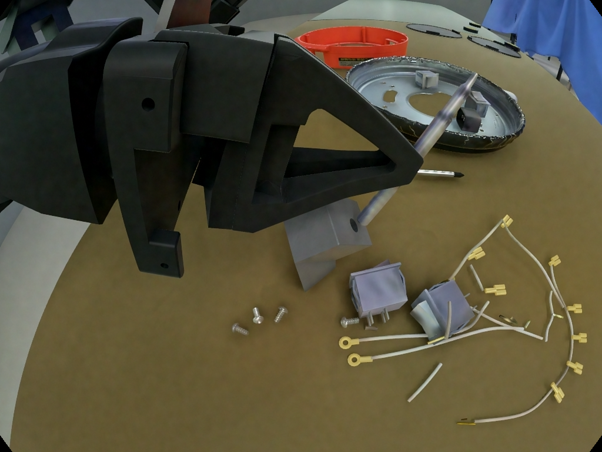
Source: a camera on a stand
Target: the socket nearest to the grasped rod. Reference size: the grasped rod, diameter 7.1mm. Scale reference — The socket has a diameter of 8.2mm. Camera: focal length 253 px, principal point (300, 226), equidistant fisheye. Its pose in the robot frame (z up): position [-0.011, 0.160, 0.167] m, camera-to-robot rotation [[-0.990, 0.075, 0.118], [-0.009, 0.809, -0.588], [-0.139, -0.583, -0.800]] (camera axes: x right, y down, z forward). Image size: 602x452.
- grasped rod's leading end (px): (361, 221)
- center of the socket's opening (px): (353, 225)
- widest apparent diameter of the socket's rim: 15 px
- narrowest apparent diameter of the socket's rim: 6 px
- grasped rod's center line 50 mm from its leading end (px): (421, 148)
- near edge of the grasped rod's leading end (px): (358, 223)
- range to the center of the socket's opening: 13.7 cm
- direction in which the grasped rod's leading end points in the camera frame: [-0.44, 0.65, 0.62]
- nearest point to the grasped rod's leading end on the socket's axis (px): (361, 221)
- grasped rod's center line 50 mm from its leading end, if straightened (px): (447, 180)
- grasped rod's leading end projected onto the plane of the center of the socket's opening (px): (354, 225)
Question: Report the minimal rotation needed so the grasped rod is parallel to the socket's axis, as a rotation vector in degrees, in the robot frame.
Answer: [-6, -22, -8]
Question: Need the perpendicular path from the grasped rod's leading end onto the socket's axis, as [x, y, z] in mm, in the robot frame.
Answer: [0.2, 0.3, 0.2]
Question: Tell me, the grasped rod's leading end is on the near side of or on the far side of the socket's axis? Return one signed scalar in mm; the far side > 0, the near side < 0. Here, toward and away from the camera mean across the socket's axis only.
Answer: 0.4
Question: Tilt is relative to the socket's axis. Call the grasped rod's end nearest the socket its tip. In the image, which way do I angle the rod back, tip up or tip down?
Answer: Tip up
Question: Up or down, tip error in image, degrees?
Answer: Down 21°
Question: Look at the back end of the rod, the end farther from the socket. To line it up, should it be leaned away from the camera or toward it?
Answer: Away
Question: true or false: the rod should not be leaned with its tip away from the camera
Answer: true
